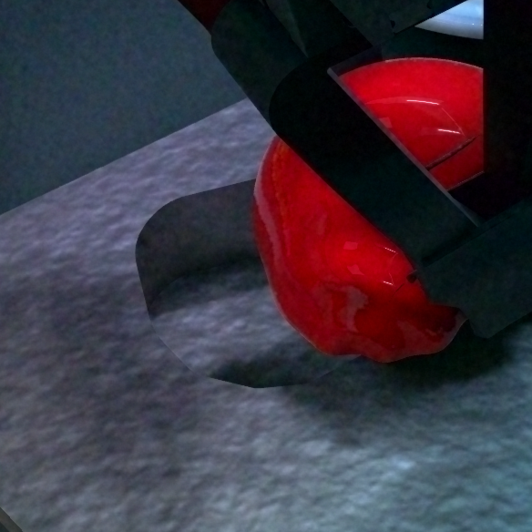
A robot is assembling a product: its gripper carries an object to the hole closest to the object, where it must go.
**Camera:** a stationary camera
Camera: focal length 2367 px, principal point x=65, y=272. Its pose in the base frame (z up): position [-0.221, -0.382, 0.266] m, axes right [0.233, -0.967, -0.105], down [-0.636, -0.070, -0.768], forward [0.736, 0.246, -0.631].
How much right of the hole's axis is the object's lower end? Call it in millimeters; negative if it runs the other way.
19.8
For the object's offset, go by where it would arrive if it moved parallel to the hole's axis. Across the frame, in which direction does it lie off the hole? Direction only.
right
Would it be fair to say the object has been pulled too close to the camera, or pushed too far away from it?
pulled
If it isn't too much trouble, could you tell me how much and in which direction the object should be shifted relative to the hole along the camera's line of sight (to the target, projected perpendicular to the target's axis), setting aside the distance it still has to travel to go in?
6.2 mm away from the camera
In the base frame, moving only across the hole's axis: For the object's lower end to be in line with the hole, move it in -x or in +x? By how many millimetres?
+x, 2.9 mm
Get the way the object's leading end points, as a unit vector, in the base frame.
[0.02, -0.13, -0.99]
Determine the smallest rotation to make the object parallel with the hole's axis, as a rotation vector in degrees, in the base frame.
[7, 1, 0]
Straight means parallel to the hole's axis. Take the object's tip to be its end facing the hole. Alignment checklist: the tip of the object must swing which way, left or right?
left
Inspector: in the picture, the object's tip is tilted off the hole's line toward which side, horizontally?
Right
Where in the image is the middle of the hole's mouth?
x=296, y=270
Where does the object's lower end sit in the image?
x=421, y=242
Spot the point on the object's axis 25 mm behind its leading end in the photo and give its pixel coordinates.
x=397, y=115
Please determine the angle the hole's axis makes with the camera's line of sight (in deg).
50°
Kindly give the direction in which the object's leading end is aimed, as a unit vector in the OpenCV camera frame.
[0.23, 0.76, 0.61]
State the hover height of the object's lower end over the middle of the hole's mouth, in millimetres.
9.8 mm
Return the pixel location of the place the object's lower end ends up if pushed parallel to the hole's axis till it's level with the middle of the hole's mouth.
x=421, y=290
